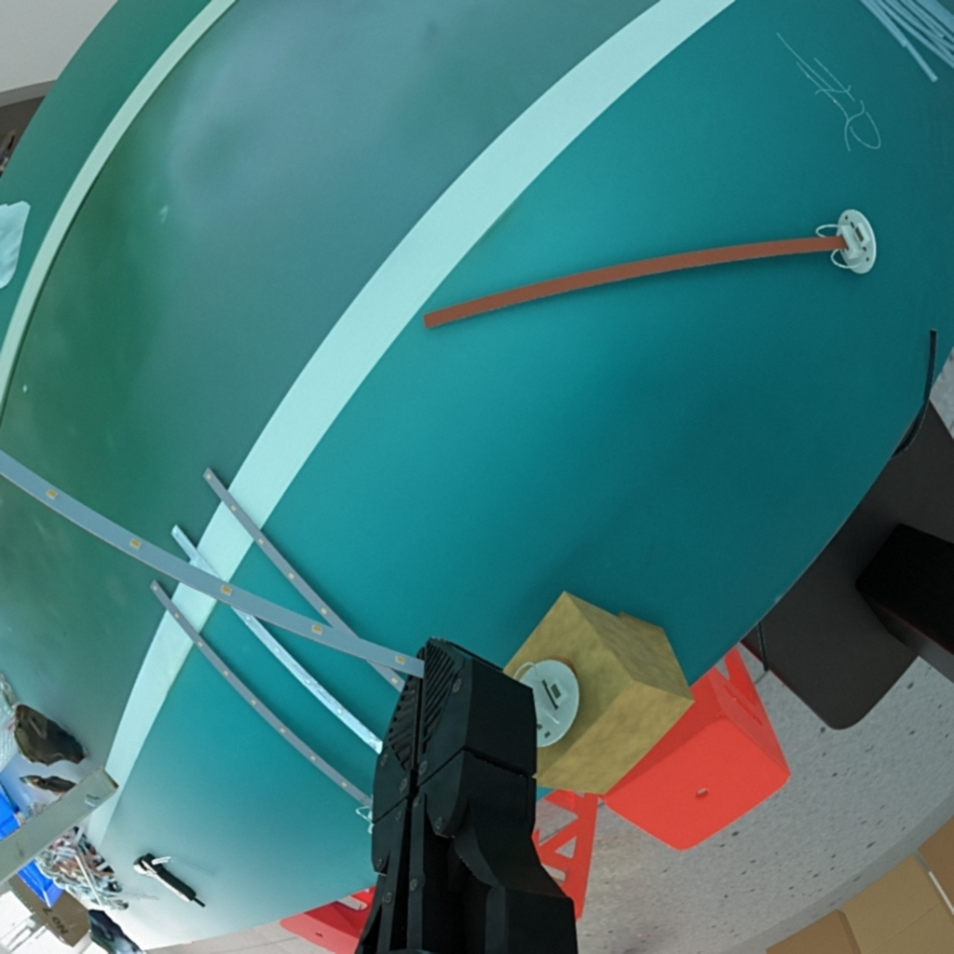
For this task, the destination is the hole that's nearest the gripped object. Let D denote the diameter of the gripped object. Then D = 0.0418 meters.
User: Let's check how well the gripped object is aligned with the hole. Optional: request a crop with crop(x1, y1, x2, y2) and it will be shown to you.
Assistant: crop(250, 504, 700, 954)
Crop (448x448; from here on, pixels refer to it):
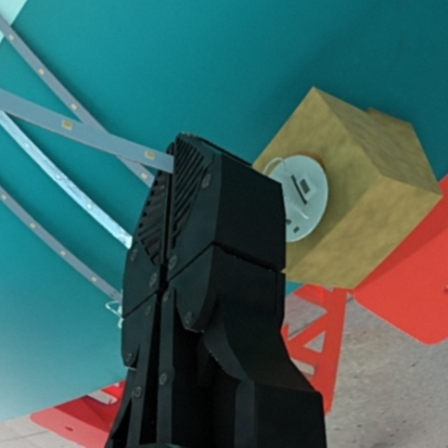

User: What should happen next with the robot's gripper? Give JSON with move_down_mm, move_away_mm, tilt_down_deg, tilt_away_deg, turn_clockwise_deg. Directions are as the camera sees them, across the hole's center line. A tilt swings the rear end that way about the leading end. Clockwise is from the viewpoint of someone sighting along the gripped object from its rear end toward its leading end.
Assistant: {"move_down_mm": -4.2, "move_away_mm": 15.0, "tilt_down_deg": -2, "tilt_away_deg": 5, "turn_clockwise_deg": 0}
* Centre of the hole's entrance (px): (295, 190)
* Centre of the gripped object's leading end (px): (294, 198)
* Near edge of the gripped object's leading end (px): (326, 208)
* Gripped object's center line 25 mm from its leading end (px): (254, 188)
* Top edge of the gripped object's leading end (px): (307, 156)
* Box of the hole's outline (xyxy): [267, 150, 326, 230]
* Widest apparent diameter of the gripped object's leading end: 87 px
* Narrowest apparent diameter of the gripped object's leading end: 62 px
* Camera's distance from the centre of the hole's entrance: 24.4 cm
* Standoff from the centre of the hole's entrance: 11.4 mm
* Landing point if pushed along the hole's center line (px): (311, 203)
